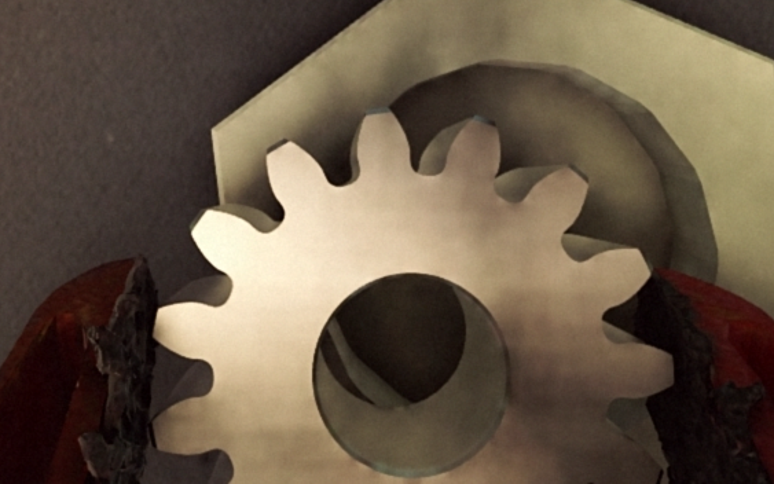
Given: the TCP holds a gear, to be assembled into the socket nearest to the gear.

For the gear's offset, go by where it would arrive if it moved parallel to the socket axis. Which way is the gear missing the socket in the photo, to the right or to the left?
It's missing it to the left.
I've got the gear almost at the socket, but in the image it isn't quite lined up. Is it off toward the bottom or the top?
bottom
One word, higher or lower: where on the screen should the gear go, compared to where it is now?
higher
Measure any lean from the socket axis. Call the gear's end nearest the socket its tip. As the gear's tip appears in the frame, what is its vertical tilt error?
Tip tilted down
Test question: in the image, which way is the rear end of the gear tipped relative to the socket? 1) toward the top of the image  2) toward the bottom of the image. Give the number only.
1
